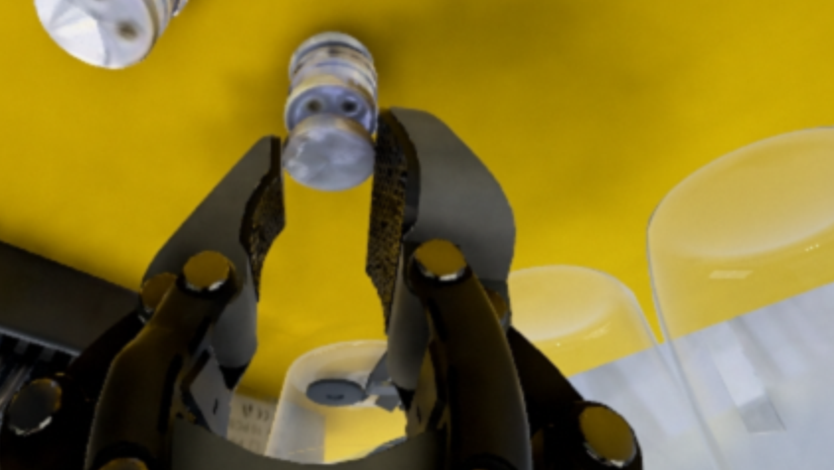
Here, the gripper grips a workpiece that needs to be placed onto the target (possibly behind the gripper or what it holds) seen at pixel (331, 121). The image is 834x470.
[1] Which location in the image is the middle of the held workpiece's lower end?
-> (330, 144)

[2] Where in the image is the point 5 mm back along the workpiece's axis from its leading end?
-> (329, 157)

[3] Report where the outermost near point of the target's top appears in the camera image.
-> (332, 82)

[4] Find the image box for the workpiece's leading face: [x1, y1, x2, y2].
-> [288, 112, 372, 172]

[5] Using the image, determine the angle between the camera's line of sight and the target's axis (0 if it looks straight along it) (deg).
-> 40

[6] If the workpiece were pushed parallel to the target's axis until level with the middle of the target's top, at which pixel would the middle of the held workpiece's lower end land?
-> (330, 137)

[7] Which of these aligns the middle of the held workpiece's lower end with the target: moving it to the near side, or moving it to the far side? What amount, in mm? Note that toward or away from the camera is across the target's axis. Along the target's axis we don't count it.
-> 5.8 mm to the near side

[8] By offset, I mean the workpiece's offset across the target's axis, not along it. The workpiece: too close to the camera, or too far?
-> Too far
